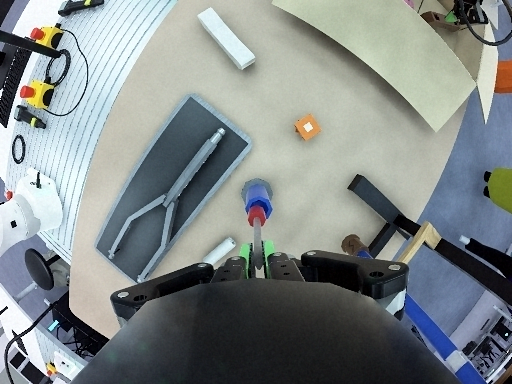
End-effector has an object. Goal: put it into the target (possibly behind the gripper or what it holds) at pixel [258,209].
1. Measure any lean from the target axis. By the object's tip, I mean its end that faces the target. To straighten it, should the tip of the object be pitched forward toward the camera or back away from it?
The tip should be pitched back away from the camera.
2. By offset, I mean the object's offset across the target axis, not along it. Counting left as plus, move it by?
-3 mm
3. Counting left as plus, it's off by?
3 mm
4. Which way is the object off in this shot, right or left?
It's off to the left.
